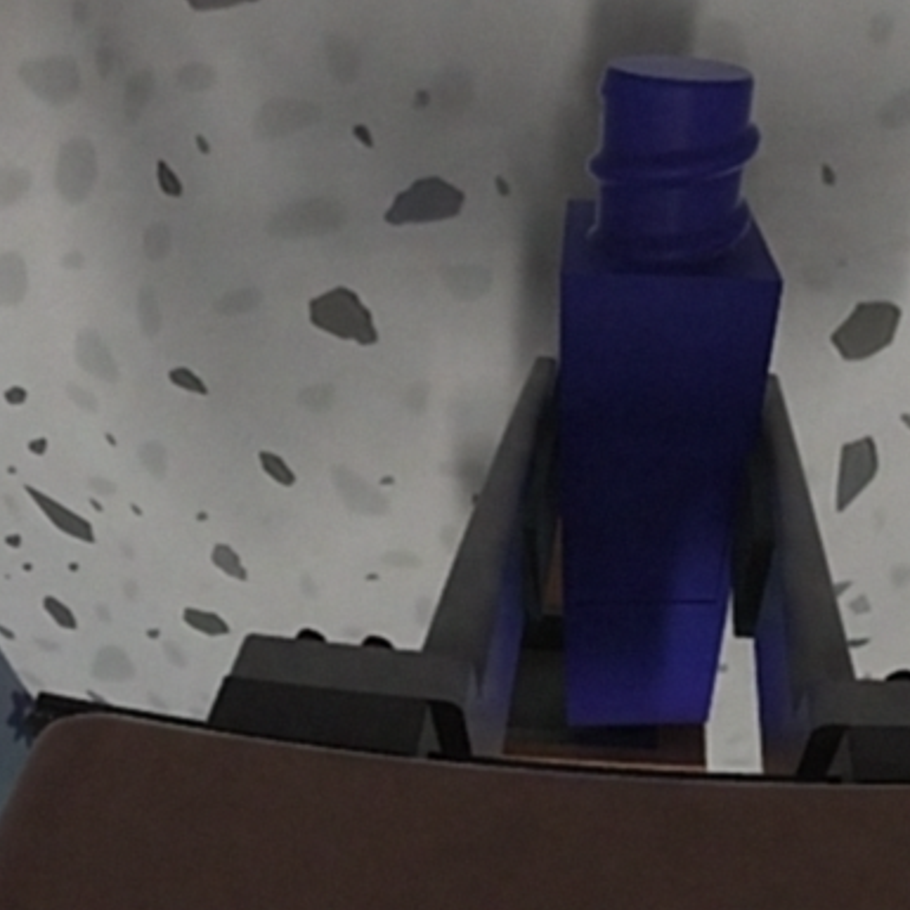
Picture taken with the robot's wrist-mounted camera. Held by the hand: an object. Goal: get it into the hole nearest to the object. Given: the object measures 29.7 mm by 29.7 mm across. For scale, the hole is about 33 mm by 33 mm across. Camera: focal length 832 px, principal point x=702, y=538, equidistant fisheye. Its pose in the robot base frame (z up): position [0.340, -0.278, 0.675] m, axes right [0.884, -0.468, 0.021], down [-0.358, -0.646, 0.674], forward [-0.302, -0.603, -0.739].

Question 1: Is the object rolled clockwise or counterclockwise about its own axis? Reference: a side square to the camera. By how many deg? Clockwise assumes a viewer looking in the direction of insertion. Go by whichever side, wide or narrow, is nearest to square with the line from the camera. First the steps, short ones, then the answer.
Across its leading end, its midline runs from x=567, y=670 to x=700, y=668
Square to the camera, that would run from x=567, y=665 to x=700, y=673
So it's rolled about 6° counterclockwise
Answer: 6° counterclockwise
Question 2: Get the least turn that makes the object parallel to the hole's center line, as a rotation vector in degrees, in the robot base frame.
[0, 0, 0]
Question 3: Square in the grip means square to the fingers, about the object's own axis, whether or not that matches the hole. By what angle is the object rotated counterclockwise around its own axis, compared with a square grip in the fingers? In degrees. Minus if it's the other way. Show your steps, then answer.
Across its leading end, its midline runs from x=567, y=670 to x=700, y=668
Square in the fingers, that would run from x=567, y=665 to x=700, y=673
So it's rolled about 6° counterclockwise
Answer: +6
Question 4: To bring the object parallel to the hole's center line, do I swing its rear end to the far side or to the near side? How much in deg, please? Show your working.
If it were straight, the object would be seen about 39° from end-on
It's seen about 39° from end-on
Its rear end leans 39 - 39 = 0°
Answer: 0°
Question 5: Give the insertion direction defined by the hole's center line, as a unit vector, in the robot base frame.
[-0.55, -0.84, 0.00]
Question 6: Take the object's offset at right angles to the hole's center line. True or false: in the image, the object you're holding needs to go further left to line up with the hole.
True
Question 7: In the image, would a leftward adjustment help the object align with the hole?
Yes
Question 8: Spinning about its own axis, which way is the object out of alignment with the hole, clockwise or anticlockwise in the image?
It's out anticlockwise.
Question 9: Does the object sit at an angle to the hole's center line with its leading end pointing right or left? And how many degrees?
0°
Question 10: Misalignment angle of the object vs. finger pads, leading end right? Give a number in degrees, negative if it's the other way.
0
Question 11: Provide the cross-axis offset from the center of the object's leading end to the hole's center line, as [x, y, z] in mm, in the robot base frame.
[-12.1, 7.9, -0.2]
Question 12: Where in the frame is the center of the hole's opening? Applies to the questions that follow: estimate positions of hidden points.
x=569, y=670
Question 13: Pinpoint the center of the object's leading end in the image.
x=634, y=669
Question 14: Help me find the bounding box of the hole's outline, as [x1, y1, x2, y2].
[487, 612, 645, 735]
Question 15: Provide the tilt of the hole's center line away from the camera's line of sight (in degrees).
38
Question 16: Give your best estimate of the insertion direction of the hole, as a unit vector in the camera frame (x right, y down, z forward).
[-0.09, 0.74, 0.67]
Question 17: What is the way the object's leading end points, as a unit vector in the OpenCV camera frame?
[-0.10, 0.74, 0.67]
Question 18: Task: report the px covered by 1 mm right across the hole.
4.4
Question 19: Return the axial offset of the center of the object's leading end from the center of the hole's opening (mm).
1.9
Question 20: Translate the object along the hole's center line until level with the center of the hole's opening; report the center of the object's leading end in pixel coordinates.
x=633, y=674
